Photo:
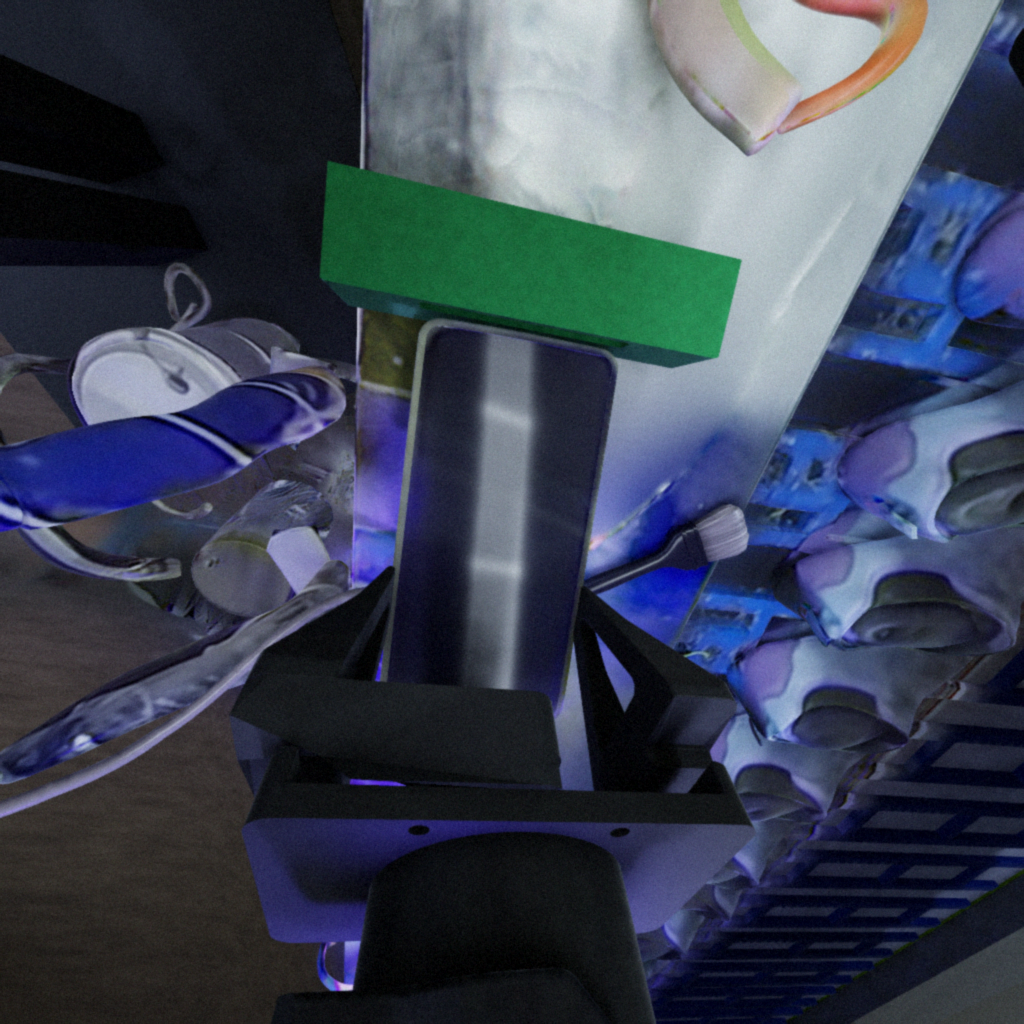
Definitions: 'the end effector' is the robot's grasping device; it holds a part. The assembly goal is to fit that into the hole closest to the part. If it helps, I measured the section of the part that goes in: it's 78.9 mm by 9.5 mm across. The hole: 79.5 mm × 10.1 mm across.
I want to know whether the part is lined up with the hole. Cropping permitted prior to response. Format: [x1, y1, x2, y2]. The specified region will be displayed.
[260, 220, 810, 770]
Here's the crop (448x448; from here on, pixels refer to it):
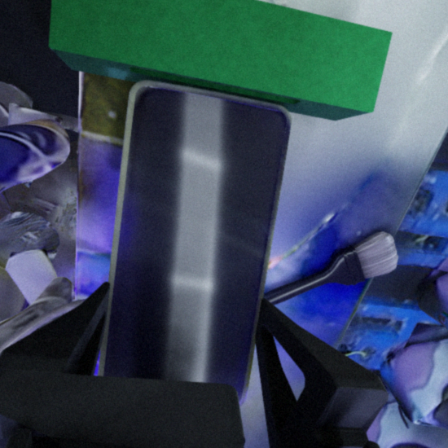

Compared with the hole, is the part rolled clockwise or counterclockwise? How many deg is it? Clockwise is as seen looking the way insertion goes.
Clockwise, 1 deg

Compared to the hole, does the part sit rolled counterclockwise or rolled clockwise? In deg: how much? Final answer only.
Clockwise, 1 deg

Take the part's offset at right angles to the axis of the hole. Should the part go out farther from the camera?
No

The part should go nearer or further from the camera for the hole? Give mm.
Nearer, 6.3 mm.

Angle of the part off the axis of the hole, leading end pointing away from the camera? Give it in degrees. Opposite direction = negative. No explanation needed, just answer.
4

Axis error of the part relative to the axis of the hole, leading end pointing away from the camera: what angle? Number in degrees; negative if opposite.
4

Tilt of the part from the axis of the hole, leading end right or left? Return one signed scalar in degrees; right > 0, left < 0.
-1

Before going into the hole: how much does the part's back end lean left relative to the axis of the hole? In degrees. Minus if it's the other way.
-1

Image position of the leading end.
(214, 93)

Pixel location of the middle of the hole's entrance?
(216, 86)

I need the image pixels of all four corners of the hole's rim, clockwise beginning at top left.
(128, 66), (301, 100), (294, 104), (130, 71)

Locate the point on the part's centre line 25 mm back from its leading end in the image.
(207, 146)

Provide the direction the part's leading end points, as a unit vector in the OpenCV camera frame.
[0.14, -0.98, -0.13]

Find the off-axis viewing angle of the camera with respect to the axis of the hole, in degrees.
78 deg

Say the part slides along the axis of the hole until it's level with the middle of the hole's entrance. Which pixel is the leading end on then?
(215, 89)

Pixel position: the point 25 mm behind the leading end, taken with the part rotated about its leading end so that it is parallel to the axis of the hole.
(206, 146)
